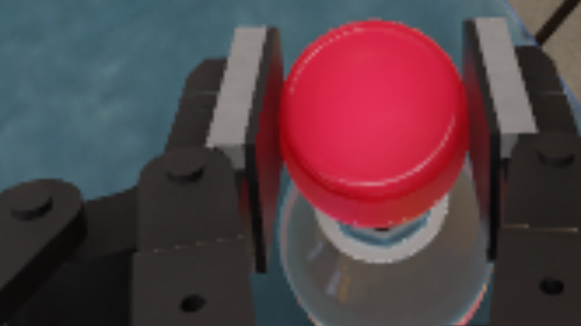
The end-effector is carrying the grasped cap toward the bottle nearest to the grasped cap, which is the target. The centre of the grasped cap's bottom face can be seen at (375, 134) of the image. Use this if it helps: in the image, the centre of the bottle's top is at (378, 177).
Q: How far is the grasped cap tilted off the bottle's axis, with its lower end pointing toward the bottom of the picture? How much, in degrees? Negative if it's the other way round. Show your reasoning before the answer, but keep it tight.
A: Lower end at (375, 134)
10 mm back along its center line: (373, 117)
If it were straight, that would be at (372, 119)
The difference has a component of 1.7 px toward the top of the picture
At about 6.04 px/mm, that's 1.7 / 6.04 = 0.3 mm
Its top leans asin(0.3 / 10) = 2° that way, so its lower end points toward the bottom of the picture
Final answer: 2
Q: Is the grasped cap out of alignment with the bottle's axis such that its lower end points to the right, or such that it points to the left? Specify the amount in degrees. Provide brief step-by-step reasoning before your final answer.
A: Lower end at (375, 134)
10 mm back along its center line: (373, 117)
If it were straight, that would be at (372, 119)
The difference has a component of 1.0 px to the right
At about 6.16 px/mm, that's 1.0 / 6.16 = 0.2 mm
Its top leans asin(0.2 / 10) = 1° that way, so its lower end points to the left
Final answer: Left, 1 degree
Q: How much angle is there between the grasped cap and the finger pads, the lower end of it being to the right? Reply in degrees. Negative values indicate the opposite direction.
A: 0
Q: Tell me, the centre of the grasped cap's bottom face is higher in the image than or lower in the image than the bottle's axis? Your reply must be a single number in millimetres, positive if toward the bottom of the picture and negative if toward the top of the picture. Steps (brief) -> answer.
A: Lower end at (375, 134), bottle at (378, 177)
Gap along the axis ≈ 53.8 mm
Pushed straight on, it lands at (384, 193)
Its miss has a component of 16.3 px toward the bottom of the picture
Scale that way ≈ 4.61 px/mm
Offset = 16.3 / 4.61 = 3.5 mm
Final answer: 3.5
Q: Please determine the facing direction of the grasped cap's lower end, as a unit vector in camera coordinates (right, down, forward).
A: [-0.02, 0.42, 0.91]
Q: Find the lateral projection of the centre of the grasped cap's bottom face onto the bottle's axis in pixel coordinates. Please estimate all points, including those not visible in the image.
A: (367, 113)
